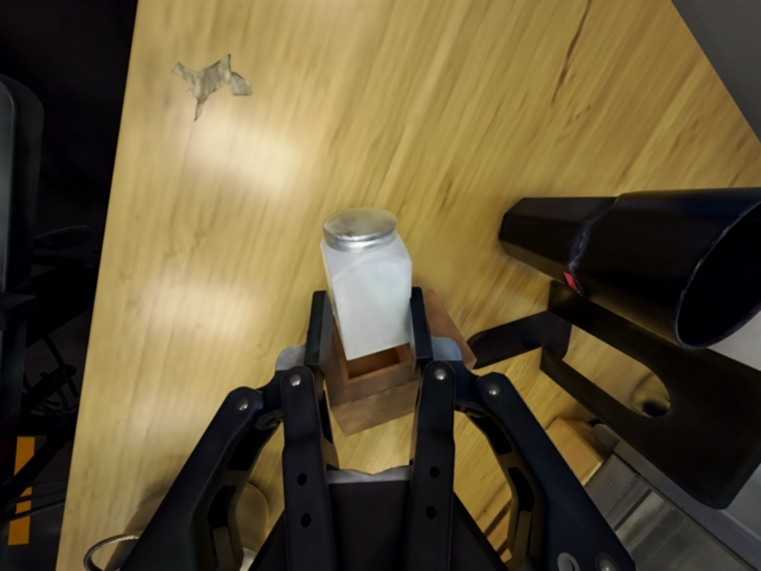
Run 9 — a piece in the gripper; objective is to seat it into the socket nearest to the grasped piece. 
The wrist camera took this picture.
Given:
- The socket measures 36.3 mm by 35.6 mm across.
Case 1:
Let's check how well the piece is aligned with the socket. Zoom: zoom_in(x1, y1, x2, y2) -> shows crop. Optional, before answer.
zoom_in(230, 140, 530, 440)
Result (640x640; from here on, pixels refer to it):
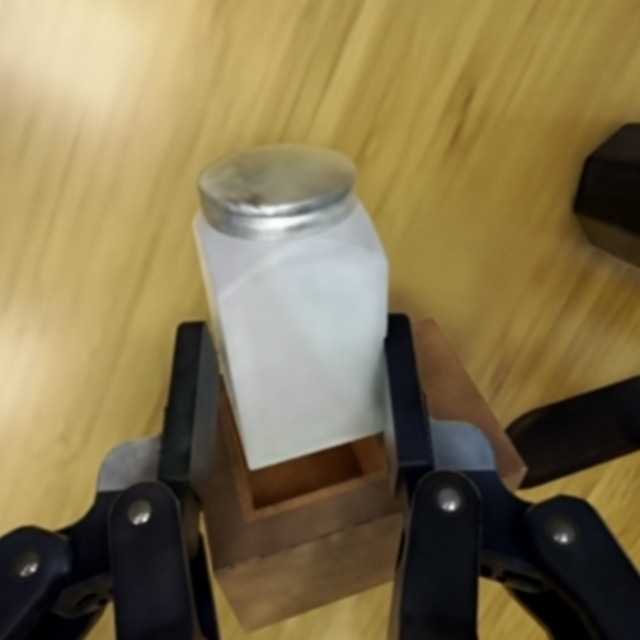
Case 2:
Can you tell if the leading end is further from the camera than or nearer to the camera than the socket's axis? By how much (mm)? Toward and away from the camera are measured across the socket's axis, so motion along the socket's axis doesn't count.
3 mm further
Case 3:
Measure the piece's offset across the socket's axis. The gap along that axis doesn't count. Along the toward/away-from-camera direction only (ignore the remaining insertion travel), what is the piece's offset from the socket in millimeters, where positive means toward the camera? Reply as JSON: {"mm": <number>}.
{"mm": -3}
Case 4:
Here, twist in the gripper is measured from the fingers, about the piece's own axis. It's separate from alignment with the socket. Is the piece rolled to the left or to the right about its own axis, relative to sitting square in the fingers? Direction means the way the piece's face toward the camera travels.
right
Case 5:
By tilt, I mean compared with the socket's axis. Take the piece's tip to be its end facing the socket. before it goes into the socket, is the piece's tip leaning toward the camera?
yes
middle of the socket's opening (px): [302, 430]
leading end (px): [299, 404]
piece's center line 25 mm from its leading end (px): [292, 331]
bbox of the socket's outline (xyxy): [224, 364, 388, 511]
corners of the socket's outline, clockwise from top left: [224, 397], [343, 364], [388, 467], [252, 511]
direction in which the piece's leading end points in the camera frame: [0.05, 0.81, 0.59]
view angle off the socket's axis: 31°
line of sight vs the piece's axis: 44°
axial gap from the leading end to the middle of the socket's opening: 9 mm
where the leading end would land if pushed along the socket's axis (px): [301, 422]
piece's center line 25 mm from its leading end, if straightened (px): [292, 345]
